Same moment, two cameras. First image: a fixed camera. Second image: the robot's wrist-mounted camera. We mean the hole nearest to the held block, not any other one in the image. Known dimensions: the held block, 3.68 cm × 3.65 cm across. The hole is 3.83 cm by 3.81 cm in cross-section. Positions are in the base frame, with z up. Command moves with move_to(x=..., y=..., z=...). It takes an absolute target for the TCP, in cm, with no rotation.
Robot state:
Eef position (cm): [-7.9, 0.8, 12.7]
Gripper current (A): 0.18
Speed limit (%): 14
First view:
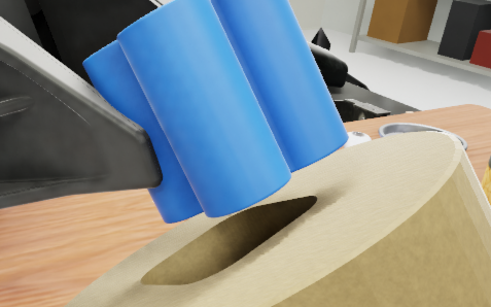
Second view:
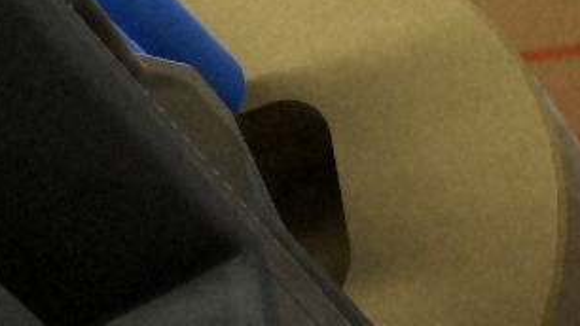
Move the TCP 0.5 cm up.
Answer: move_to(x=-7.9, y=0.8, z=13.2)
